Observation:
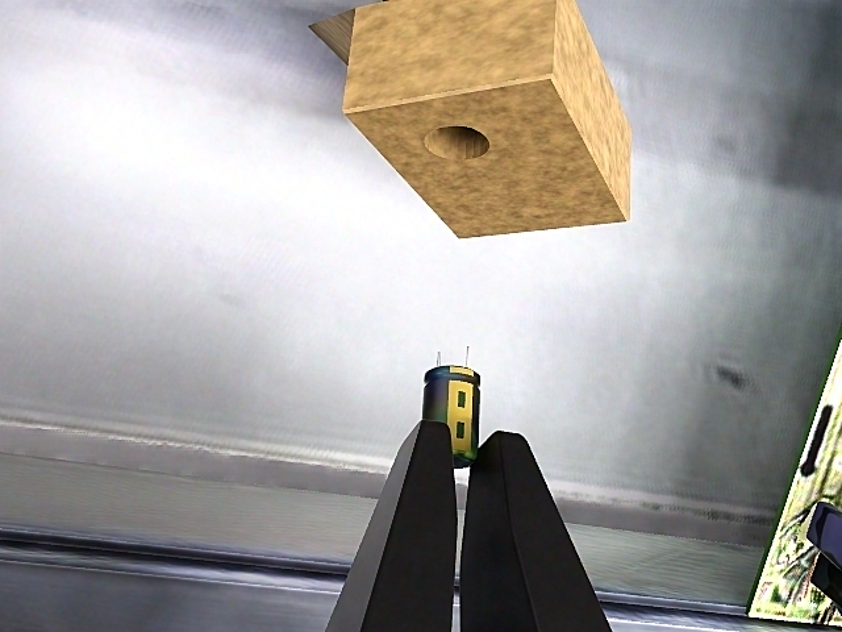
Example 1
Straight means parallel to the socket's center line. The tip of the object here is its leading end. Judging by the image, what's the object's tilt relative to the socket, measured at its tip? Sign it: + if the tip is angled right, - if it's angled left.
-2°

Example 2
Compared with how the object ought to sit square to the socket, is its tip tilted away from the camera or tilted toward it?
Away from the camera

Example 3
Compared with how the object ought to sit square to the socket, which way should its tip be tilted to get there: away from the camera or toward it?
Toward it

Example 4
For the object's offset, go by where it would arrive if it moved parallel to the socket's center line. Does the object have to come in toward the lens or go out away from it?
in

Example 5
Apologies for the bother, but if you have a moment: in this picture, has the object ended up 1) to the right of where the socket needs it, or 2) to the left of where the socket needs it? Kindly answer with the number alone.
1
